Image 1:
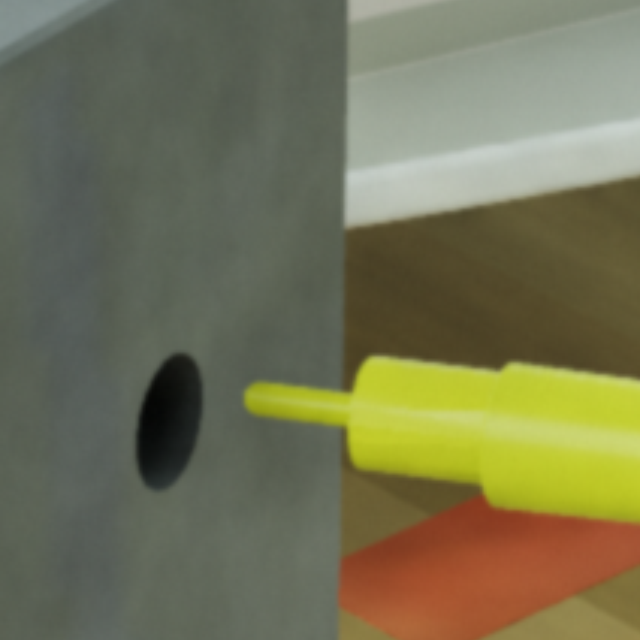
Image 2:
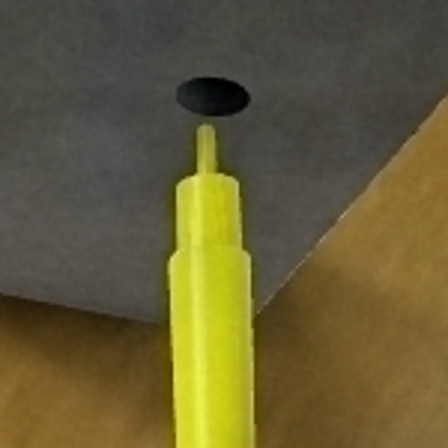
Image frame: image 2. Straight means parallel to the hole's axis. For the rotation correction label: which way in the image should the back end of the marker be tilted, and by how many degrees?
Left, 8°

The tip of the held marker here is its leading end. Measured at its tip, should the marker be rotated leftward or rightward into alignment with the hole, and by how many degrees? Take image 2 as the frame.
Rightward, 8°

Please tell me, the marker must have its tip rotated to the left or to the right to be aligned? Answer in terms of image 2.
To the right.

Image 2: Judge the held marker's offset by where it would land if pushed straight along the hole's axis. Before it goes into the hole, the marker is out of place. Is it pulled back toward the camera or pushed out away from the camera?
Pulled back

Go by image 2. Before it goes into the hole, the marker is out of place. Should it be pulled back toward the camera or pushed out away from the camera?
Pushed out
